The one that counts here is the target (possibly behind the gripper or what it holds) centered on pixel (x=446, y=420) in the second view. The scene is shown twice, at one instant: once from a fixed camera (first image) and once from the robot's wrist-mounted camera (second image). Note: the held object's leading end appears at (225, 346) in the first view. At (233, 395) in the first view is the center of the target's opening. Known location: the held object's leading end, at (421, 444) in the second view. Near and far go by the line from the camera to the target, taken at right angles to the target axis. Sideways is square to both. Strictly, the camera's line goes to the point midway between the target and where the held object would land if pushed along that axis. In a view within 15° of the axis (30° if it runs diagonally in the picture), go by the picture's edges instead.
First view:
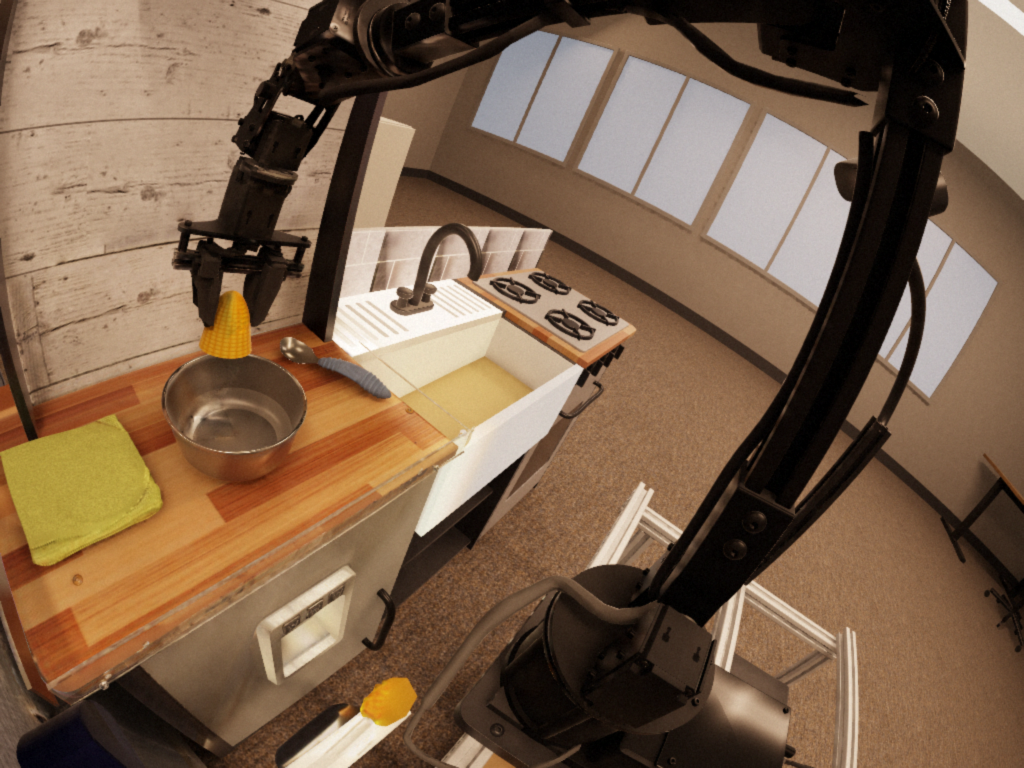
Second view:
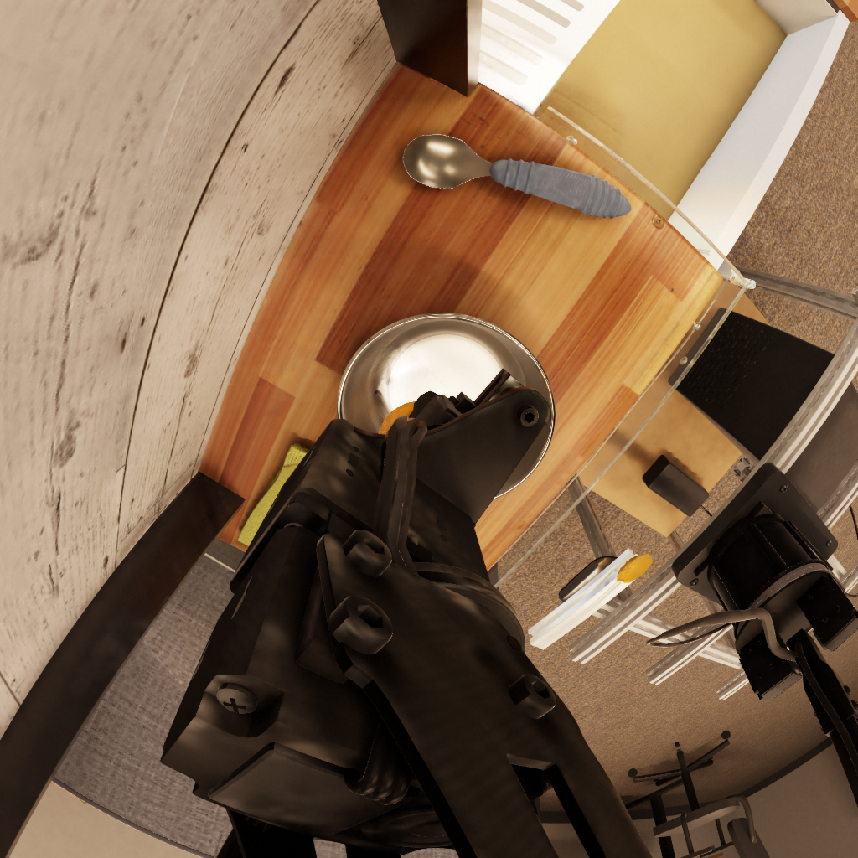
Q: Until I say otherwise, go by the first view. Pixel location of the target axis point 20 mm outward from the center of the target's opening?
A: (234, 374)
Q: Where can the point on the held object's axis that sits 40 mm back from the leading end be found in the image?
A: (233, 293)
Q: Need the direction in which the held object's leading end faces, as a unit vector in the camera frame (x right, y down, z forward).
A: [-0.35, 0.89, 0.31]
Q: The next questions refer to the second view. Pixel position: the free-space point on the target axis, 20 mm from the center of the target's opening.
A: (446, 437)
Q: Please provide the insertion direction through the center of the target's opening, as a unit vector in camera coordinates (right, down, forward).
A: [0.04, -0.43, 0.90]
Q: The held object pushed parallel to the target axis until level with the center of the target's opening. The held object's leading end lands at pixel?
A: (425, 412)
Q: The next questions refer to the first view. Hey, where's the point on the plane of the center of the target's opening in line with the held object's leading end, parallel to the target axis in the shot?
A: (225, 387)
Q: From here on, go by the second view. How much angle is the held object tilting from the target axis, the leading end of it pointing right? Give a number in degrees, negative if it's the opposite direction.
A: 1.5
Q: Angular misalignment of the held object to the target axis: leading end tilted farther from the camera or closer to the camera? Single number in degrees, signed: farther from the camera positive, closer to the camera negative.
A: 12.3
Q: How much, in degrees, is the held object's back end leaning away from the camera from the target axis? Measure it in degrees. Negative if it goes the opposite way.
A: -12.3
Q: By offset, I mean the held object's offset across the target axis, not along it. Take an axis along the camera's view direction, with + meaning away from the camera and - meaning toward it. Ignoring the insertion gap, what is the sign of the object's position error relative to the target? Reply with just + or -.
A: -
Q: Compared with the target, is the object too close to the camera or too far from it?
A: Too close
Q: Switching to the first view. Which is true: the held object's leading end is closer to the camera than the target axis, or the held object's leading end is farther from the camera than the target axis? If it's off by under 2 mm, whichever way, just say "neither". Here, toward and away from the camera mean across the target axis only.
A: farther
